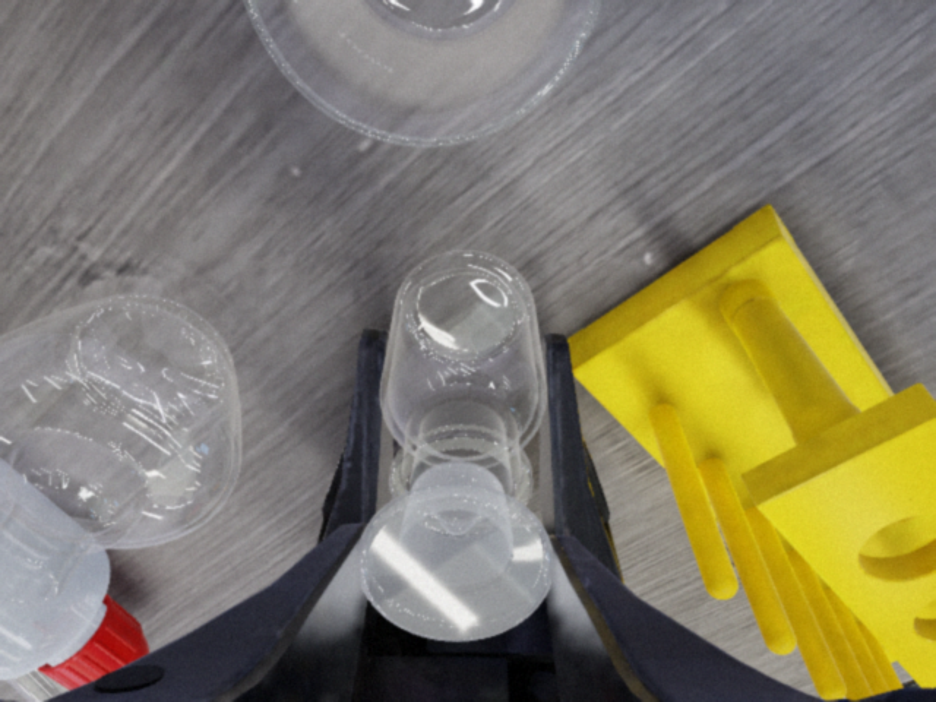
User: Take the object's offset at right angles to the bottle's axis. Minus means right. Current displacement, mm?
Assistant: 0.7 mm
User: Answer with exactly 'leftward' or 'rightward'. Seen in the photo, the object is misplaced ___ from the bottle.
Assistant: leftward
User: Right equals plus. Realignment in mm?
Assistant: 0.7 mm
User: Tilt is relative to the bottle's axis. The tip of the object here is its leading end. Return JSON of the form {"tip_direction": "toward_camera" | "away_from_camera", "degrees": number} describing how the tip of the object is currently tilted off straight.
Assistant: {"tip_direction": "away_from_camera", "degrees": 9}
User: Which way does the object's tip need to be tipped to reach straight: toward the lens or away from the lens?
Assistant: Toward the lens, by 9°.
